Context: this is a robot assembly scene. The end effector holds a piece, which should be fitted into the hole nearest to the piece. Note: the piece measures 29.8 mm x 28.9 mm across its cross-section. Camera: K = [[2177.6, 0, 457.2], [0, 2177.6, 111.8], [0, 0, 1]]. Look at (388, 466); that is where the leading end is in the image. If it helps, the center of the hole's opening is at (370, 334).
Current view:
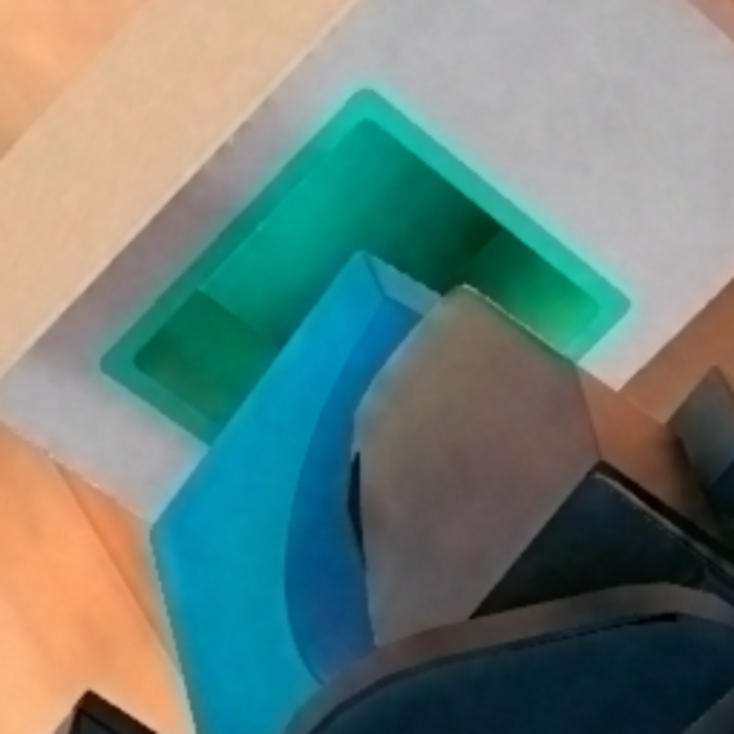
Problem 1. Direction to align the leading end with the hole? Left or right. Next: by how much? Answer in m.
right, 0.0014 m
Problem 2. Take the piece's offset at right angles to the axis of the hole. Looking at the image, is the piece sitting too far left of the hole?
Yes
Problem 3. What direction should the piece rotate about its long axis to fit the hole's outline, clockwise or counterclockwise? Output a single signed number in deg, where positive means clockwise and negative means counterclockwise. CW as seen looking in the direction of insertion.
+6
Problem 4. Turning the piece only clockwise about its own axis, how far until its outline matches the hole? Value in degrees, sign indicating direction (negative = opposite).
+6
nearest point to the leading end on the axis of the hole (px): (397, 434)
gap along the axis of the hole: 0.0168 m
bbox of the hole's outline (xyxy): [127, 114, 604, 535]
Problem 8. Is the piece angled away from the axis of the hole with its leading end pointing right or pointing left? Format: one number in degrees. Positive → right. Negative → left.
-5
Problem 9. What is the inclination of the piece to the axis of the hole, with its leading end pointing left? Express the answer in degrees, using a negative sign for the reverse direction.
+5
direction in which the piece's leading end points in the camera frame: [-0.25, -0.35, 0.90]
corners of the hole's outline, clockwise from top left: (365, 114), (604, 307), (374, 535), (127, 361)
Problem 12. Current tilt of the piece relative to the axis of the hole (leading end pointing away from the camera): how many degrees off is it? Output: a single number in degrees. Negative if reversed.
+1
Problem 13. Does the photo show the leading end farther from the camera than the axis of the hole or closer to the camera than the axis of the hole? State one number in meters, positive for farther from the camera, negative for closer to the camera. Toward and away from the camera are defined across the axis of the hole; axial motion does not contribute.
+0.0027
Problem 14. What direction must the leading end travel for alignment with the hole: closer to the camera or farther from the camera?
closer
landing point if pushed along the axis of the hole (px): (362, 363)
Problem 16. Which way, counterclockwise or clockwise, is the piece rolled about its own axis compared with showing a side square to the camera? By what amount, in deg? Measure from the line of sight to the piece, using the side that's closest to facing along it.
counterclockwise, 32 deg
